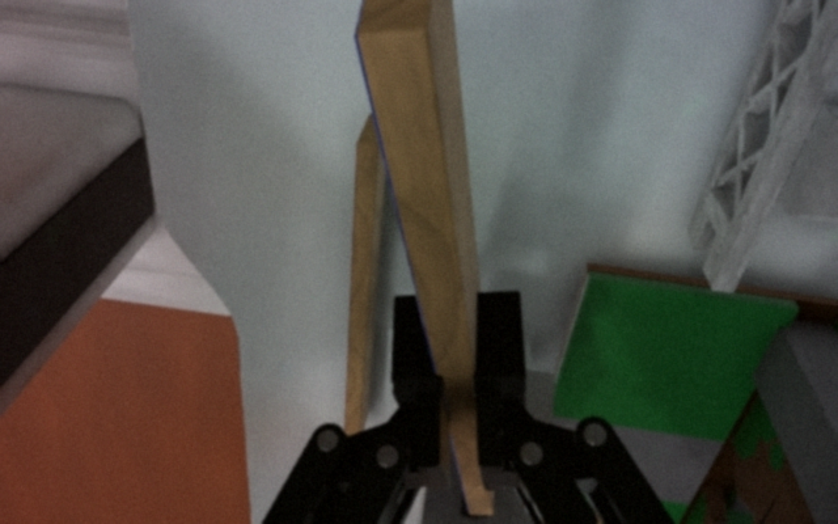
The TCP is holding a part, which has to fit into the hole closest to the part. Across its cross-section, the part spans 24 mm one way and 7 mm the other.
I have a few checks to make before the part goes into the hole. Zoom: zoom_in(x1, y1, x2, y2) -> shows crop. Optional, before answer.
zoom_in(360, 224, 660, 524)
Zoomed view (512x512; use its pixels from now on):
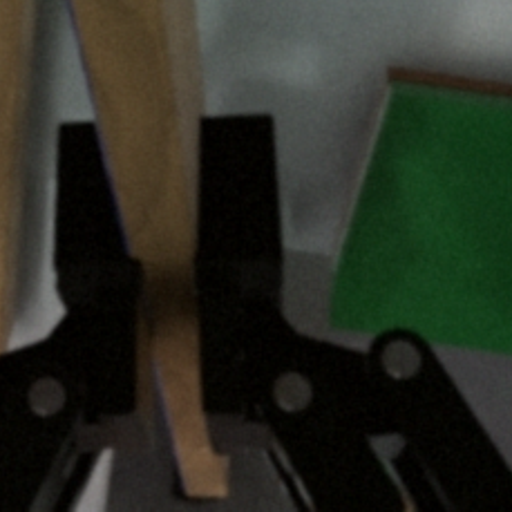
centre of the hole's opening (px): [201, 425]

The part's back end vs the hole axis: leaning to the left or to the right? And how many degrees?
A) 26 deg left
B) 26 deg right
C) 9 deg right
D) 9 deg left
D

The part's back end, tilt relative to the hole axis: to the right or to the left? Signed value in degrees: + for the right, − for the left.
-9

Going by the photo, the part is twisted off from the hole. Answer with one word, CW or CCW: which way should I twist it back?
CW

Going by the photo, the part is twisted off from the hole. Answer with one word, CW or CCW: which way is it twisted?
CCW
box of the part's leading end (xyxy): [184, 351, 229, 497]
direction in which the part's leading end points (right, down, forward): [0.13, 0.59, 0.80]

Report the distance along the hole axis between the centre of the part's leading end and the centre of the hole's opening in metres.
Can't tell exactly when looking along the axis: probably 0.0010 to 0.0220 m. A look from the side would help.

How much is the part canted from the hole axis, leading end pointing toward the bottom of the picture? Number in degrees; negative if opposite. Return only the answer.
14

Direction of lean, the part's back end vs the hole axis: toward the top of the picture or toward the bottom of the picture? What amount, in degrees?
up, 14 deg
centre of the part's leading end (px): [207, 421]
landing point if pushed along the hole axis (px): [201, 426]
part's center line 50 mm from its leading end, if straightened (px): [253, 388]
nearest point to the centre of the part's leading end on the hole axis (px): [208, 420]

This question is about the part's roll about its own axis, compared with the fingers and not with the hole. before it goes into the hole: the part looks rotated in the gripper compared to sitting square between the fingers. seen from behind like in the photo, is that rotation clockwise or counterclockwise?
clockwise
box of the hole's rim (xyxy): [170, 349, 231, 505]
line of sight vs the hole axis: 8 deg
